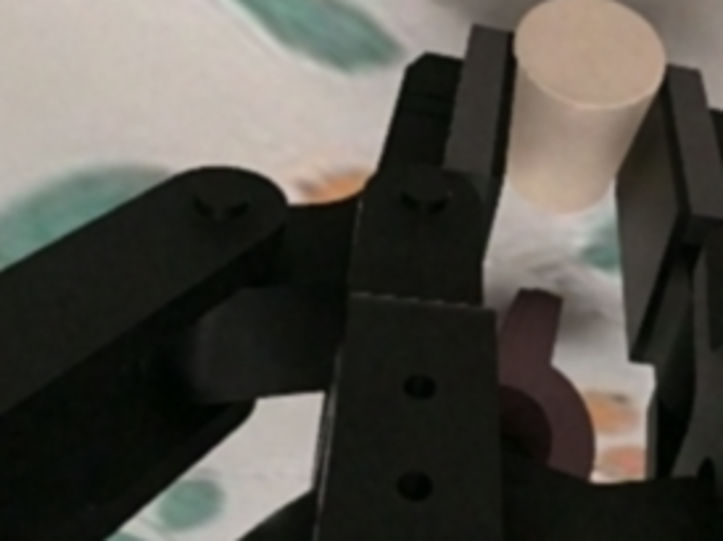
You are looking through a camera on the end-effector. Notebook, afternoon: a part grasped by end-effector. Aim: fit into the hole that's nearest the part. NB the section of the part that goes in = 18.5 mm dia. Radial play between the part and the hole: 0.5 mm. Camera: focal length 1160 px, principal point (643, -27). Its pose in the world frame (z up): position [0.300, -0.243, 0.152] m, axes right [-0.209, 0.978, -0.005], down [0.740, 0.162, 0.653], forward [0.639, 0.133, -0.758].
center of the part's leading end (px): (558, 169)
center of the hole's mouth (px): (494, 437)
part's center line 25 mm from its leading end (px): (588, 56)
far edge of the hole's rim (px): (508, 385)
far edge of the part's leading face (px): (569, 128)
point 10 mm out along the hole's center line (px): (502, 407)
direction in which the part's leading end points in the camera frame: [-0.21, 0.71, 0.67]
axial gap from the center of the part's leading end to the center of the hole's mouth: 54.6 mm
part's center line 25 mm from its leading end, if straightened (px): (588, 50)
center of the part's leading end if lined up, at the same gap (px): (545, 245)
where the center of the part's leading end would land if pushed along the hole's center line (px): (508, 365)
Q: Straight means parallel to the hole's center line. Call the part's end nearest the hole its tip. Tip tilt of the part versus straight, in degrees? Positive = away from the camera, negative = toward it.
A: +3°
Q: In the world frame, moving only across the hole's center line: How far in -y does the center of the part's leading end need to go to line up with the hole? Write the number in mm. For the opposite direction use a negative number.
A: 1.0
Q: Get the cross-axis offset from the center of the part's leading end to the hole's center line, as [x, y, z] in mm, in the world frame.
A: [0.0, -1.0, 13.5]
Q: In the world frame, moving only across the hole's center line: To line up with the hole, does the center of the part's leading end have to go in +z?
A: yes
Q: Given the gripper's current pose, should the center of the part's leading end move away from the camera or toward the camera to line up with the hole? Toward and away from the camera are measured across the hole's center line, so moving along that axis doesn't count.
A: toward
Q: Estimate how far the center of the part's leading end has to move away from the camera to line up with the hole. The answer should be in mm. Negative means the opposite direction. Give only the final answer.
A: -13.6
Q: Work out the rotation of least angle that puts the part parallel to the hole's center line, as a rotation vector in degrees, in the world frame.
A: [0, -3, 0]
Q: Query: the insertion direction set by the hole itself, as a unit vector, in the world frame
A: [1.00, 0.00, 0.00]
